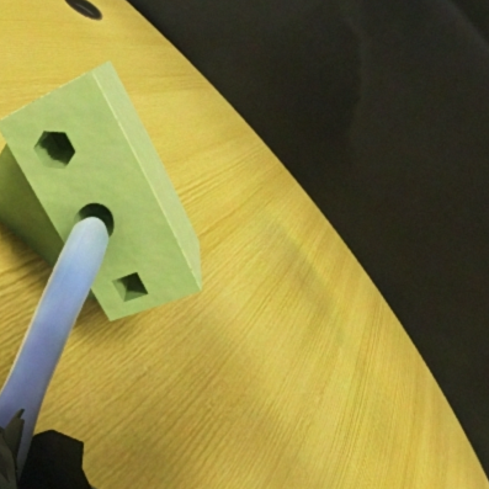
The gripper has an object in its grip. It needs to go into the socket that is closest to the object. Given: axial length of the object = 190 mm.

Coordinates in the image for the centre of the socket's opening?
[94, 222]

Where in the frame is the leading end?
[92, 229]

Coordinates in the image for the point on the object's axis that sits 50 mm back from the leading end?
[55, 318]

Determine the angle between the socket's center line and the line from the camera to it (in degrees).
27 deg

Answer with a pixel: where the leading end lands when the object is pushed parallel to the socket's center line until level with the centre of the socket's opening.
[97, 218]

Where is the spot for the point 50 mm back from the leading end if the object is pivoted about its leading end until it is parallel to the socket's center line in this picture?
[61, 303]

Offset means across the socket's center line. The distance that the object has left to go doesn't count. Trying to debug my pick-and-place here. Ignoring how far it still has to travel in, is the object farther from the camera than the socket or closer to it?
Closer

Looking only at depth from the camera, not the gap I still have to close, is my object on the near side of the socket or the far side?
It's on the near side.

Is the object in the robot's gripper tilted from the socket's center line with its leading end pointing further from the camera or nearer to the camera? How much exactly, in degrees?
nearer, 8 deg

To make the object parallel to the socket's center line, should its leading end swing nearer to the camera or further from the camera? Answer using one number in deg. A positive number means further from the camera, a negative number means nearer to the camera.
+8
